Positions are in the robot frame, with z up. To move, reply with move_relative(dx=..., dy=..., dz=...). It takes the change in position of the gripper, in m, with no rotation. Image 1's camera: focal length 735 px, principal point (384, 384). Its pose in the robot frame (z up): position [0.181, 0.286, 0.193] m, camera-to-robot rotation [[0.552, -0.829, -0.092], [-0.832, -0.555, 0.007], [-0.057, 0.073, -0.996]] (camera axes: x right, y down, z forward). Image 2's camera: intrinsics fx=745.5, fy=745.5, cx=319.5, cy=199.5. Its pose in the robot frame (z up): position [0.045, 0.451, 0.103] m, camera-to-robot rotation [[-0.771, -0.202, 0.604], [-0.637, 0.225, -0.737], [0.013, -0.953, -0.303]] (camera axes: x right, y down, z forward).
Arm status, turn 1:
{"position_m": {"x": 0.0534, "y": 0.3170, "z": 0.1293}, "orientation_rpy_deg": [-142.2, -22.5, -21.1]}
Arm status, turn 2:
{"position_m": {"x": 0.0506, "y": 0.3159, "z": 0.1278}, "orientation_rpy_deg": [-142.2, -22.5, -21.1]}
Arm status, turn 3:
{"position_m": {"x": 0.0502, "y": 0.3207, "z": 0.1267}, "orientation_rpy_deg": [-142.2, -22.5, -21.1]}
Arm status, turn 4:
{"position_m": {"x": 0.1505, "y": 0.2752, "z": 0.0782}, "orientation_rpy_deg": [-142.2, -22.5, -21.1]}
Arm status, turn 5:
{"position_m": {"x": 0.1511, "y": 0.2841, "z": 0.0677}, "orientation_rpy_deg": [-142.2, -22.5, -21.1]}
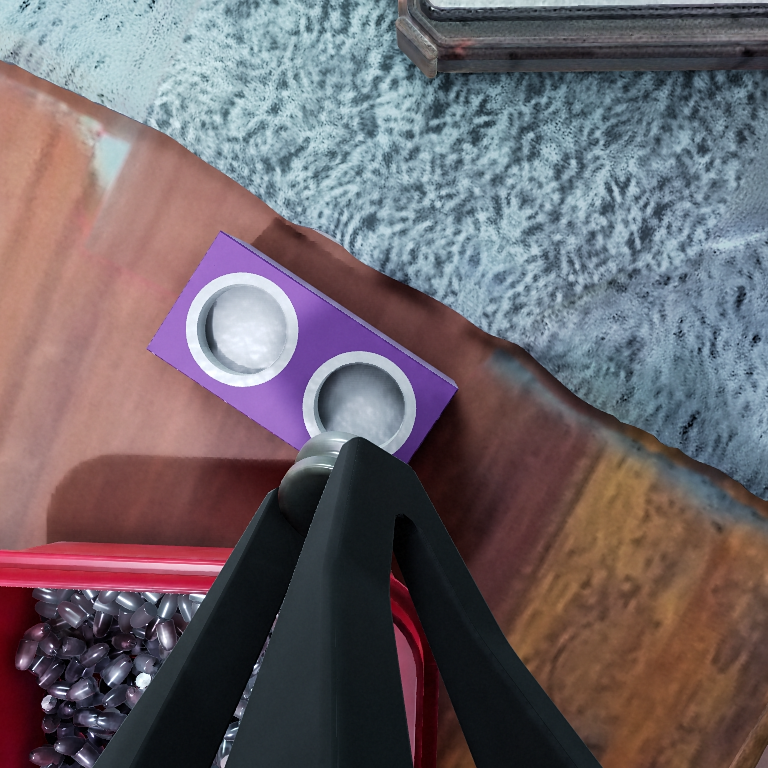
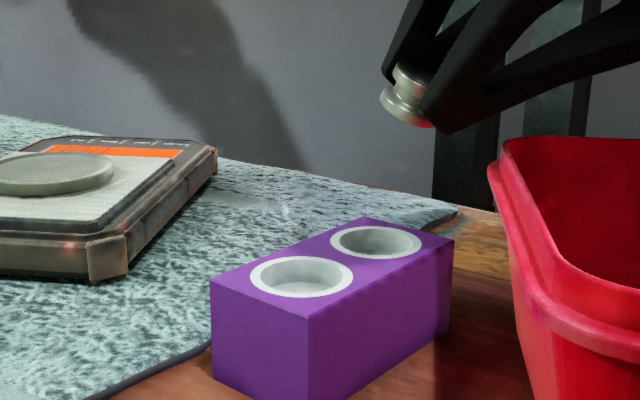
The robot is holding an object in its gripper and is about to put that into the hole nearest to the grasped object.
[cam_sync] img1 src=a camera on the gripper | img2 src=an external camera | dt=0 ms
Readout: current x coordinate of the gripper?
0.1511 m
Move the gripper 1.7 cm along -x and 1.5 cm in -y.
move_relative(dx=-0.0170, dy=-0.0150, dz=0.0000)
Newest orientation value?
[-142.2, -22.5, -21.1]
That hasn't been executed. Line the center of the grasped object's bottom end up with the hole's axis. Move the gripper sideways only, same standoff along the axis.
move_relative(dx=0.0056, dy=0.0045, dz=0.0000)
